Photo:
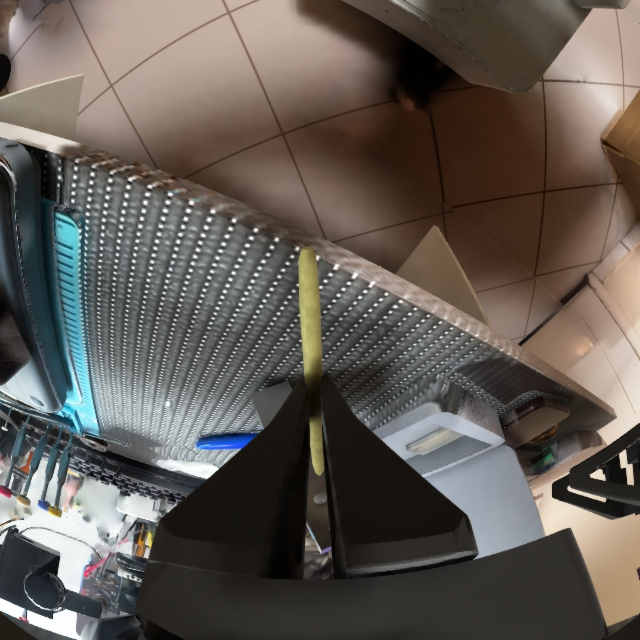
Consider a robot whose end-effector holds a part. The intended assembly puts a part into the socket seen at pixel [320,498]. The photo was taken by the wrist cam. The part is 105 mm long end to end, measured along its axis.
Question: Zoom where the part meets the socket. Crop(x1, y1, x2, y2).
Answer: crop(260, 430, 360, 530)
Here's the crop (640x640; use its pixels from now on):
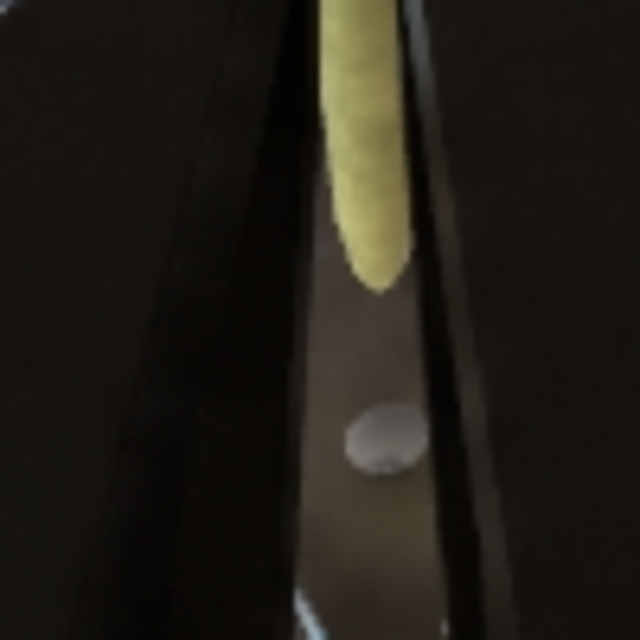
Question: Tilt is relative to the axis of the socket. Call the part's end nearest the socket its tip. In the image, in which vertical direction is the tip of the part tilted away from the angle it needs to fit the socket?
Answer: Down
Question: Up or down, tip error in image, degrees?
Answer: Down 15°
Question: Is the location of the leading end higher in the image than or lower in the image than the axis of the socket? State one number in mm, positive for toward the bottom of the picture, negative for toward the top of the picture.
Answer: -7.5
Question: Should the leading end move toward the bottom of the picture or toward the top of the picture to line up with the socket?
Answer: Down
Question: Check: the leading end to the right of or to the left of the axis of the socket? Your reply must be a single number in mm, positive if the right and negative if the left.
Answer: -0.4
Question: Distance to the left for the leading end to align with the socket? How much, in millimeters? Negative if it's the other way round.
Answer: -0.4
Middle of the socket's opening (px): [387, 437]
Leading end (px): [381, 284]
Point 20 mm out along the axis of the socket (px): [387, 380]
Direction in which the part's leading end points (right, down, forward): [0.03, 0.87, 0.50]
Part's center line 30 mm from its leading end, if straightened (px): [379, 143]
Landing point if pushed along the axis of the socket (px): [382, 352]
